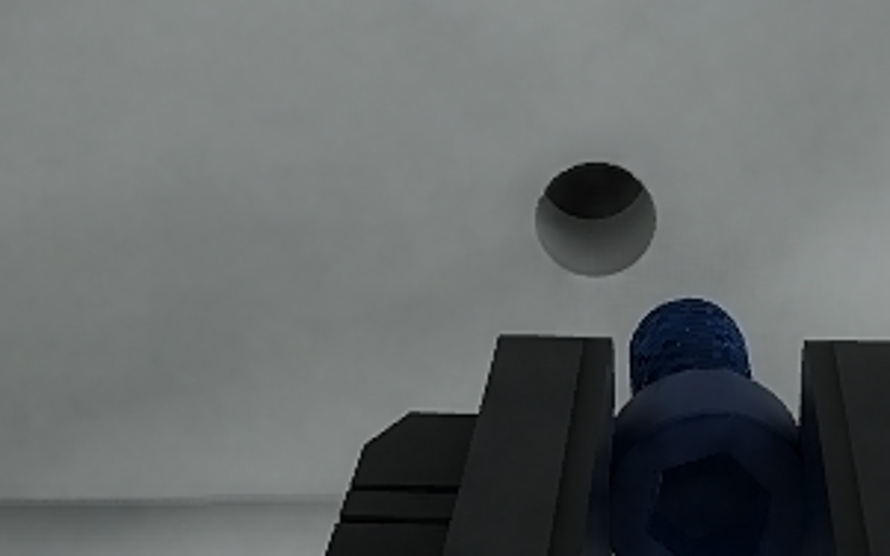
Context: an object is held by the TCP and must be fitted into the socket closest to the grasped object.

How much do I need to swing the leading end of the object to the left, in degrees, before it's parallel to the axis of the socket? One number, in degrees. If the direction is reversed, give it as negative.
0
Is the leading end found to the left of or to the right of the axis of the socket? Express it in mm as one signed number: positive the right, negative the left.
5.6
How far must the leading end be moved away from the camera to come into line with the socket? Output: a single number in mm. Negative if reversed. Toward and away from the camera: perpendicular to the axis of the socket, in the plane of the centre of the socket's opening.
-4.4
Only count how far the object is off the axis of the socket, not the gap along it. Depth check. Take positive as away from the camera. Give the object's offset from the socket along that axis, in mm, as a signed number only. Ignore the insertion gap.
+4.4
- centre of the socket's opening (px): (595, 220)
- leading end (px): (687, 353)
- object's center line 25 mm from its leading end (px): (707, 496)
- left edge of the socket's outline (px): (536, 226)
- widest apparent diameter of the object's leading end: 118 px
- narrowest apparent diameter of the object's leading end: 109 px
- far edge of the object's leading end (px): (693, 408)
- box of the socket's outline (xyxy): [536, 164, 654, 275]
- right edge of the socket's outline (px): (654, 214)
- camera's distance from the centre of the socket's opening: 19.8 cm
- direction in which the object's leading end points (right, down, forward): [-0.05, -0.30, 0.95]
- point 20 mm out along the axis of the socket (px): (601, 310)
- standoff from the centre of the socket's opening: 18.5 mm
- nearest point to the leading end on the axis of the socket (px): (600, 302)
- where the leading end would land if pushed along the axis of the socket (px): (675, 267)
